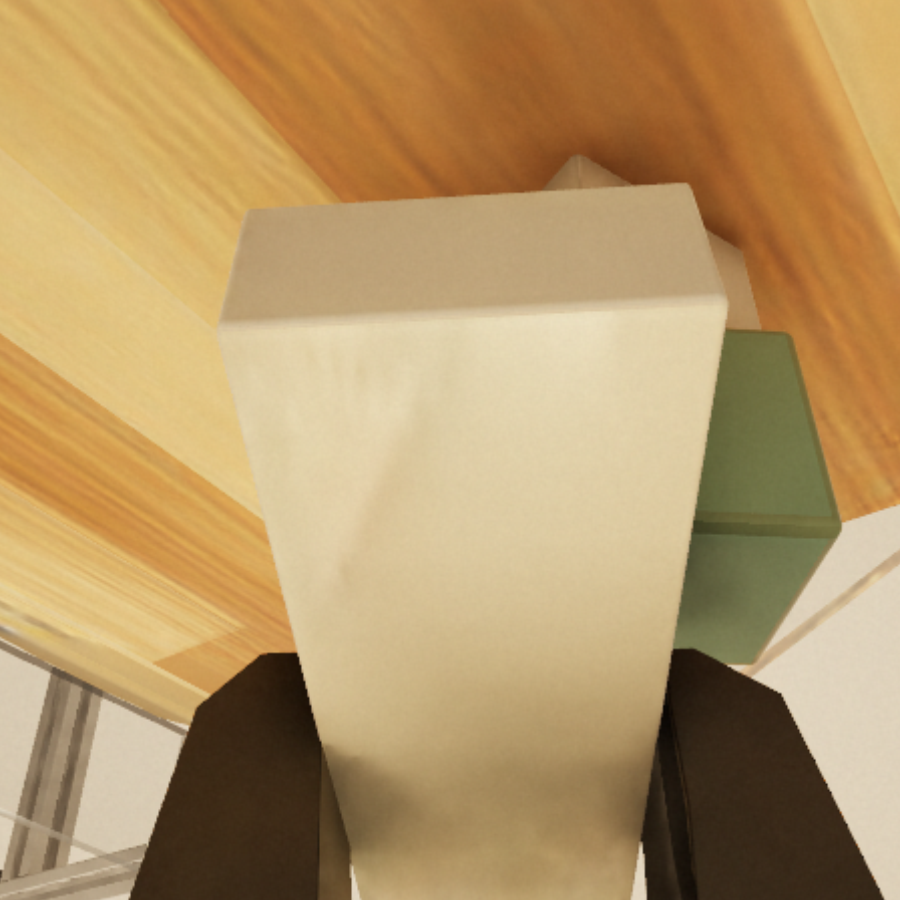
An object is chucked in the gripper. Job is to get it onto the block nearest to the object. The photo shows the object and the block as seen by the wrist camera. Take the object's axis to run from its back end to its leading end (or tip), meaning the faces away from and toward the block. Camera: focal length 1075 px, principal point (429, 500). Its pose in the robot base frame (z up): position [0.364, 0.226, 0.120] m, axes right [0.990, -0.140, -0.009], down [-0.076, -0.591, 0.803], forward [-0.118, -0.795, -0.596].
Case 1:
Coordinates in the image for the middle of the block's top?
(671, 602)
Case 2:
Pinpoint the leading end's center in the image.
(483, 612)
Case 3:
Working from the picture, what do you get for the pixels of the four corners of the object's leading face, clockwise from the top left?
(242, 203), (690, 177), (611, 830), (376, 837)
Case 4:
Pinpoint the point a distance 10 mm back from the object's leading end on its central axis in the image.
(487, 700)
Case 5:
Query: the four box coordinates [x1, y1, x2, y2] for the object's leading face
[242, 177, 690, 837]
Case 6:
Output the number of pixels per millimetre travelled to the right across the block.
9.3
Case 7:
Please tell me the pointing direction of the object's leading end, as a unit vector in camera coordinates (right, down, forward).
[0.00, -0.72, 0.70]
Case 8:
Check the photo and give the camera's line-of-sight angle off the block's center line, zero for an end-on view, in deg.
60
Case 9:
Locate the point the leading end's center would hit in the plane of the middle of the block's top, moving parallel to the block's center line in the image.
(481, 535)
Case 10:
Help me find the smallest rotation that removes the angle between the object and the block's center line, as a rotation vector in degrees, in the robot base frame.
[7, -2, 0]
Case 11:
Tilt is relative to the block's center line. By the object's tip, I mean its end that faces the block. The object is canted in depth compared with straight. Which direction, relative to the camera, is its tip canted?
Away from the camera
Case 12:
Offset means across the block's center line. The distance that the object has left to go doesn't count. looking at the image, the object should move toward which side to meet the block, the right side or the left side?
the right side
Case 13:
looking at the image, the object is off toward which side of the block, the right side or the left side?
the left side
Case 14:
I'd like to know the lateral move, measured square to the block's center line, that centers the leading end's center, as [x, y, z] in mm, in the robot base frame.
[19.4, -15.5, 0.0]
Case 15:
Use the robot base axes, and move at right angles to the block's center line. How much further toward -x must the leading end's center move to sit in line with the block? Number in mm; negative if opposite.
-19.4
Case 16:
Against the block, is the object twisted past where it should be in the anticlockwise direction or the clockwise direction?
anticlockwise
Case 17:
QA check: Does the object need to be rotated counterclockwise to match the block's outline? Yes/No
No
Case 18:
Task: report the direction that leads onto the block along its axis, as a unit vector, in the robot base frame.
[0.00, 0.00, -1.00]
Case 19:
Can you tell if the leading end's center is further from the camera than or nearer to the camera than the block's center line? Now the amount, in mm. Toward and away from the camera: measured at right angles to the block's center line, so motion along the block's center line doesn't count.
15.9 mm nearer
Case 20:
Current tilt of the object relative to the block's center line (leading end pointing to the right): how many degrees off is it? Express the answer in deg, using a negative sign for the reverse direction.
-2
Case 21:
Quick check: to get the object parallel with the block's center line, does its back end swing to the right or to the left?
Left
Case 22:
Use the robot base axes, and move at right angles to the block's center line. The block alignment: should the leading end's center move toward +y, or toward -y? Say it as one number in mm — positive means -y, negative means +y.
15.5
